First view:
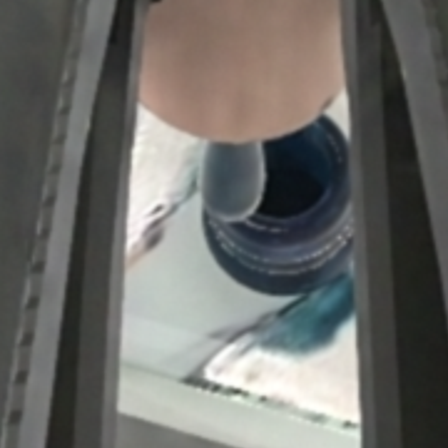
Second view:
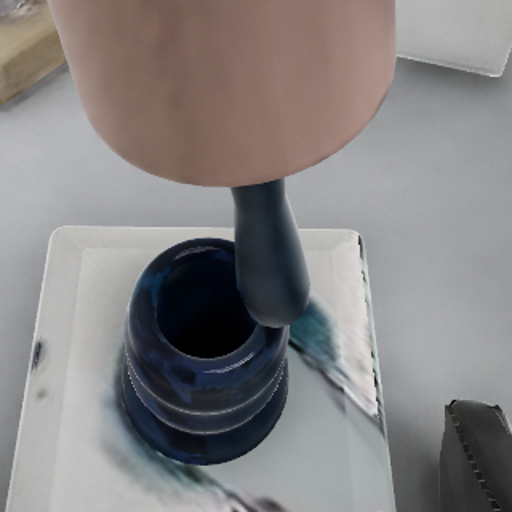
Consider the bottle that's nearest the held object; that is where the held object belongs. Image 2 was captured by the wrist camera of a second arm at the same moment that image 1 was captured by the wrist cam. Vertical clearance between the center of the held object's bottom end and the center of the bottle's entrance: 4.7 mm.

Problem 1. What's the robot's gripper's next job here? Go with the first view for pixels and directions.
Tilt the held object's top 4.3 deg left and 7.5 deg towards the camera, pivoting on its lower end. Shift the held object 4.1 mm right and 3.4 mm away from the camera. Then guide it straight in.
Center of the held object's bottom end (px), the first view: (230, 199)
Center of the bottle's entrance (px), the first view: (281, 167)
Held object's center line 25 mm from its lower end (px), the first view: (236, 29)
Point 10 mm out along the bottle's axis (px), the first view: (278, 125)
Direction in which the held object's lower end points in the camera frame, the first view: [-0.05, 0.61, 0.79]
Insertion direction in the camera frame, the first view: [0.01, 0.49, 0.87]
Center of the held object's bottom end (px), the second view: (277, 304)
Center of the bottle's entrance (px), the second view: (207, 302)
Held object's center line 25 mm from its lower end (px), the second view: (235, 55)
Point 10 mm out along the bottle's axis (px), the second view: (210, 228)
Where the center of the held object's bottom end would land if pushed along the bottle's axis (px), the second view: (273, 335)
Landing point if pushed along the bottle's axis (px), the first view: (233, 217)
